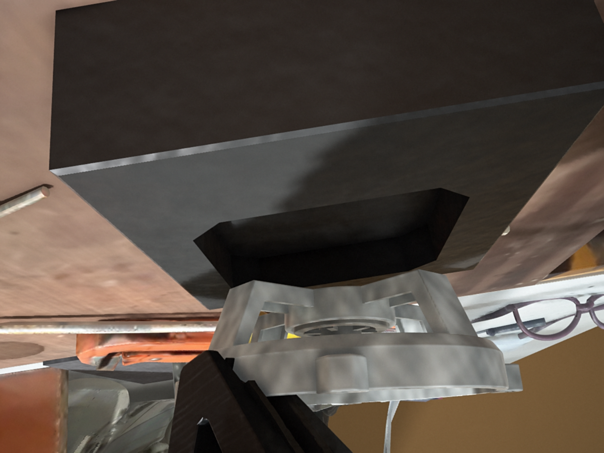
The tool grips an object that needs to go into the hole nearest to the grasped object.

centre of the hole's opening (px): [332, 251]
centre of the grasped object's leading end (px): [338, 298]
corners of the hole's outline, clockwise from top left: [182, 228], [477, 181], [432, 267], [238, 297]
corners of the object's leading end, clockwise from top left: [220, 281], [453, 266], [423, 311], [258, 321]
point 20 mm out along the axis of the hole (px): [344, 320]
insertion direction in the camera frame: [-0.14, -0.92, 0.36]
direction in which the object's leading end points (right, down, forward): [-0.04, -0.94, 0.34]
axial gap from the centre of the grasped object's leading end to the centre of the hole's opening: 10.8 mm
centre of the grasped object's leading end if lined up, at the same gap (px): [338, 287]
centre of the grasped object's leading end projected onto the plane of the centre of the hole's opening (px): [332, 265]

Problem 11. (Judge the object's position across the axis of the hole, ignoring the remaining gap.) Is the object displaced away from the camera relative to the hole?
Yes

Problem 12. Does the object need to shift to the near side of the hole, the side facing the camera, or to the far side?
near

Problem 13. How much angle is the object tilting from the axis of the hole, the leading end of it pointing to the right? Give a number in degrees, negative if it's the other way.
5

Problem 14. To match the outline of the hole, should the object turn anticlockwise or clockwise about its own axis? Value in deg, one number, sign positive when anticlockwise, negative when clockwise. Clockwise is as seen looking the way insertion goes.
-1

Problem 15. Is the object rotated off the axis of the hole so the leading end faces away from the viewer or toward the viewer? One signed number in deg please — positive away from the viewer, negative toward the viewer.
-1

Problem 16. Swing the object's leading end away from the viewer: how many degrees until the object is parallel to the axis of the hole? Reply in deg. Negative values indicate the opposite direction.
1
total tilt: 5°
